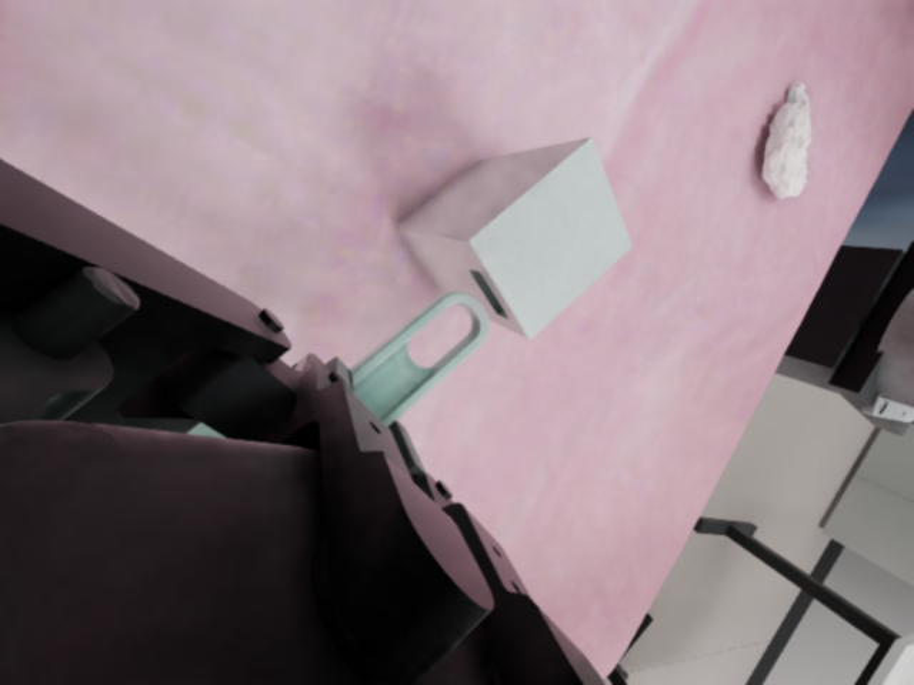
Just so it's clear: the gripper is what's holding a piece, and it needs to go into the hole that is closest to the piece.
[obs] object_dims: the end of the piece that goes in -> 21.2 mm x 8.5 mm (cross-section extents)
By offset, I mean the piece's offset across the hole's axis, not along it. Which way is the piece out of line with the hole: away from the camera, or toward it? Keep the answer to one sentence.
It is out of line toward the camera.
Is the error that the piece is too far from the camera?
No
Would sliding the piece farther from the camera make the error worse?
No
